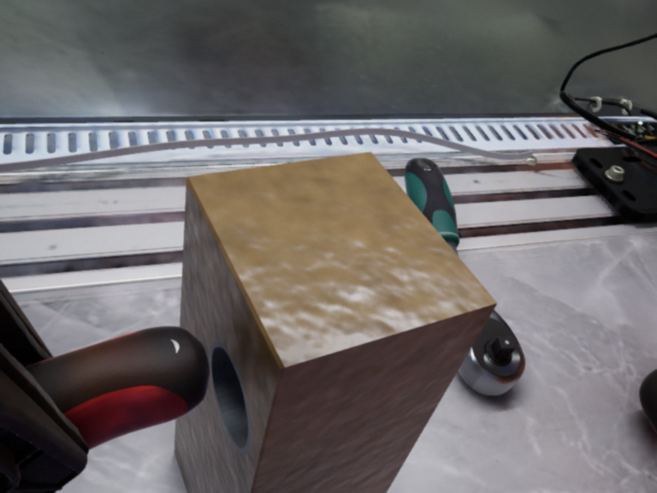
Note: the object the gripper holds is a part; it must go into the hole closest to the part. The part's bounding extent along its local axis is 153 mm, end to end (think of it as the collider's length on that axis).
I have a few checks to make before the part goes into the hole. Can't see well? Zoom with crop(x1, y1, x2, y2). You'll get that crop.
crop(0, 140, 340, 480)
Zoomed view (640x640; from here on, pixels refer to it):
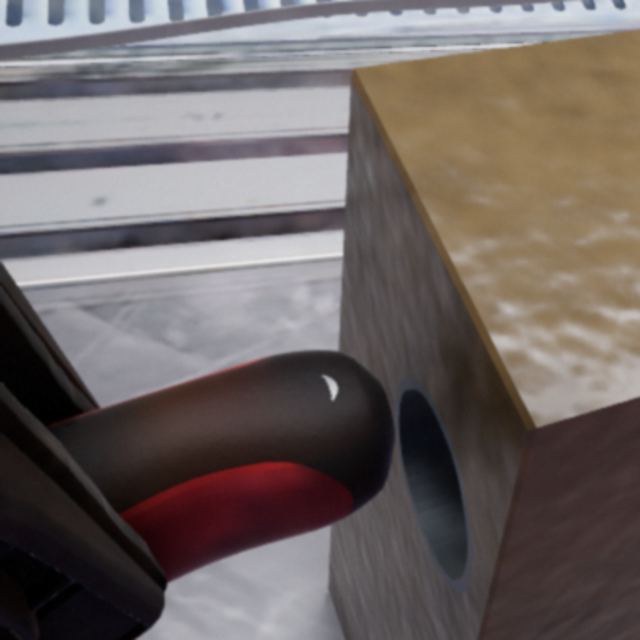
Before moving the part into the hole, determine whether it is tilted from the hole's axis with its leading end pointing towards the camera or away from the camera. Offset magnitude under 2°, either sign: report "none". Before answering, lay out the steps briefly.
If it were straight, the part would be seen about 77° from end-on
It's seen about 82° from end-on
Its tail end leans 82 - 77 = 5° away from the camera, so its leading end points towards the camera
Final answer: Towards
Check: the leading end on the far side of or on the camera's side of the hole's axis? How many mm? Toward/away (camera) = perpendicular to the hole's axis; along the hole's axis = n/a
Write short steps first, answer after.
Leading end at [385, 410], hole at [431, 482]
Gap along the axis ≈ 4.0 mm
Pushed straight in, it lands at [419, 400]
Its miss has a component of 8.6 px towards the camera
Scale that way ≈ 2.18 px/mm
Offset = 8.6 / 2.18 = 3.9 mm
Final answer: 3.9 mm to the camera's side
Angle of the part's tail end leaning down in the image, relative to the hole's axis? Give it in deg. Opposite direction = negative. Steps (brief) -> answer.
Leading end at [385, 410]
20 mm back along its center line: [208, 471]
If it were straight, that would be at [206, 459]
The difference has a component of 10.8 px down in the image
At about 9.34 px/mm, that's 10.8 / 9.34 = 1.2 mm
Its tail end leans asin(1.2 / 20) = 3° that way, so its leading end points up in the image
Final answer: 3
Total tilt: 6°
